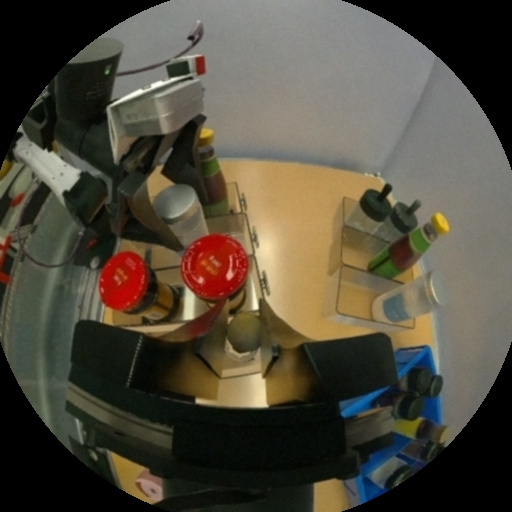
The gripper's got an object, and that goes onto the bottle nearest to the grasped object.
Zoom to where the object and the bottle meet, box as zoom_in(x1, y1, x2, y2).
zoom_in(200, 270, 300, 370)
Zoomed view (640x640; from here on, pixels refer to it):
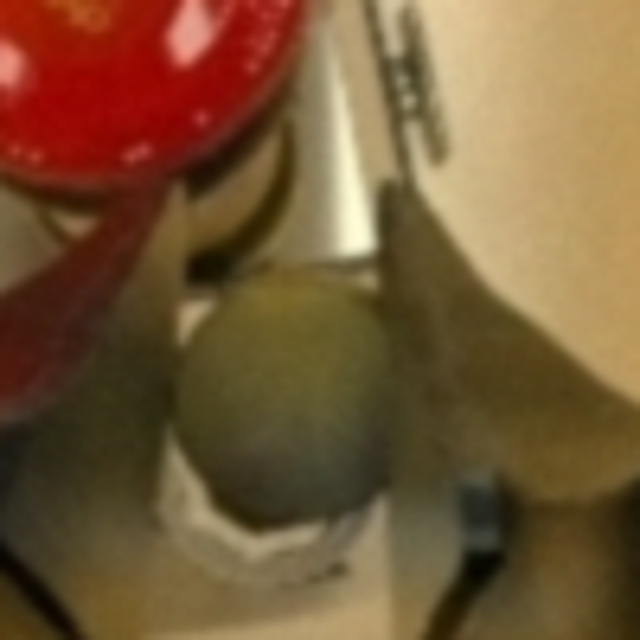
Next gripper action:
Tilt the object's tail end 2° to the right and 14° toward the top of the picture, pivoting on its leading end. Shift the object 4.5 mm to the left and 12.3 mm toward the bottom of the picture. Then slide it straight on.
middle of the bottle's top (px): (262, 474)
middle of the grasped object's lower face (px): (301, 375)
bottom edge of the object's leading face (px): (300, 482)
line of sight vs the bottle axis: 1°
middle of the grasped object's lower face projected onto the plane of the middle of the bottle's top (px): (300, 379)
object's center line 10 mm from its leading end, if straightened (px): (301, 369)
